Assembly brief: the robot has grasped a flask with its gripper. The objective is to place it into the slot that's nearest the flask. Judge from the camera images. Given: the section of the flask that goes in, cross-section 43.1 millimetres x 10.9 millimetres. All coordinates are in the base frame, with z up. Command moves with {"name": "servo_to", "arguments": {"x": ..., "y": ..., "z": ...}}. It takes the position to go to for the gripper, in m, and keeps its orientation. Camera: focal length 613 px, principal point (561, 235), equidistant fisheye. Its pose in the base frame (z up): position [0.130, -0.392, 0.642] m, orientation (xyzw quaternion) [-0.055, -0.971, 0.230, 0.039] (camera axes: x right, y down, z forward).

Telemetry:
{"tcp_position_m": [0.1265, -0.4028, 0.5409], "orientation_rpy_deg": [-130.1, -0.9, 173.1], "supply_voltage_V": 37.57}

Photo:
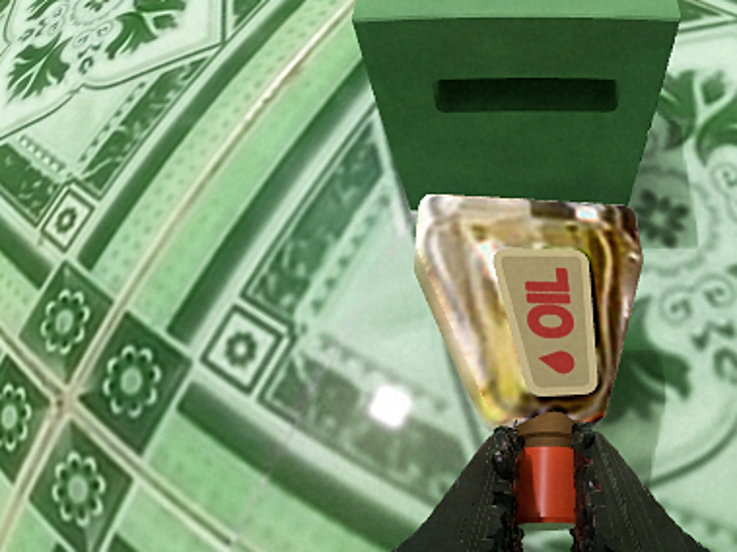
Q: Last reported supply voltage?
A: 37.57 V
